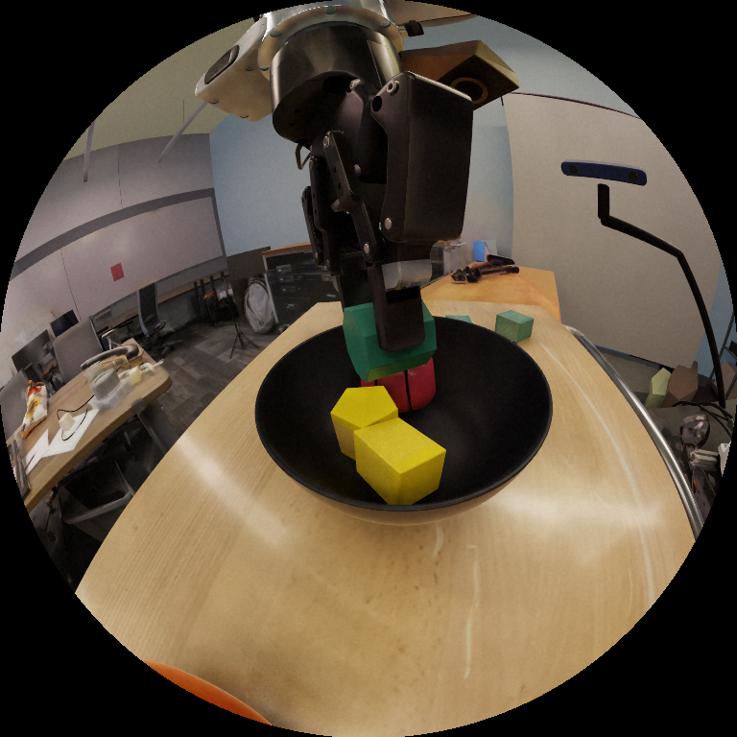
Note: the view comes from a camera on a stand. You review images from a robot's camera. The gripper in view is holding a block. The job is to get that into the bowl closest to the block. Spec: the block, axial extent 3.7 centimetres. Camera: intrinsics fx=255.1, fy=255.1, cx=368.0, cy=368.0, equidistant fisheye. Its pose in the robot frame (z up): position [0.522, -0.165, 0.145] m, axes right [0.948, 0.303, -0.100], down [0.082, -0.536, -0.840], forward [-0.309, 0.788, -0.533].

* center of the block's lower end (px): (391, 368)
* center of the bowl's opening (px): (402, 370)
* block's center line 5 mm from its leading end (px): (390, 360)
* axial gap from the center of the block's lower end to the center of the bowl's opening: 4.2 mm
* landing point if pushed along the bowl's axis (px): (392, 374)
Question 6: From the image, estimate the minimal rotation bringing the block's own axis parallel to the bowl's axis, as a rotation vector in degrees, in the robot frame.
[9, 7, 0]
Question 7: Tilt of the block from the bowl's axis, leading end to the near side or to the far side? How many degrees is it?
near side, 10°
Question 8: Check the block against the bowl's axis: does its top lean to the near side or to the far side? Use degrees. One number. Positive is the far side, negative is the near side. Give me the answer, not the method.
10
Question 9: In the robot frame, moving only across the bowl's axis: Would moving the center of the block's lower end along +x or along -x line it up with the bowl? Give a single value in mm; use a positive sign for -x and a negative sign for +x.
-5.0
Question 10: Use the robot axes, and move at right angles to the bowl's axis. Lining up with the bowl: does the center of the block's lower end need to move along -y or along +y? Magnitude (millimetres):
+y, 5.1 mm
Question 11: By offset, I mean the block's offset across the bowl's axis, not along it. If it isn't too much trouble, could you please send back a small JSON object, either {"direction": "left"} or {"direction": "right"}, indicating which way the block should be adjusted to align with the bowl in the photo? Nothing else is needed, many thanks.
{"direction": "right"}
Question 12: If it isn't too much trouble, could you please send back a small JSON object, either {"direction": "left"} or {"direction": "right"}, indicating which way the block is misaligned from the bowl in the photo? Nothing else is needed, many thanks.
{"direction": "left"}
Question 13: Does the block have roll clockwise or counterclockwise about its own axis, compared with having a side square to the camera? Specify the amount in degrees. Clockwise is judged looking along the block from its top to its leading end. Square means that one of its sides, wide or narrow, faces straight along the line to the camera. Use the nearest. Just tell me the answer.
counterclockwise, 23°
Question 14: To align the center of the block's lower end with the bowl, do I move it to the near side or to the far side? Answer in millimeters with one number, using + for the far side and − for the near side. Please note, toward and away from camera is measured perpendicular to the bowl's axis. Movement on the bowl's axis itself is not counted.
3.8
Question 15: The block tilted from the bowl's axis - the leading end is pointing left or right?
right
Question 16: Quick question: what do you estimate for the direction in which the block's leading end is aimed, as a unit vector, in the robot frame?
[0.11, -0.15, -0.98]
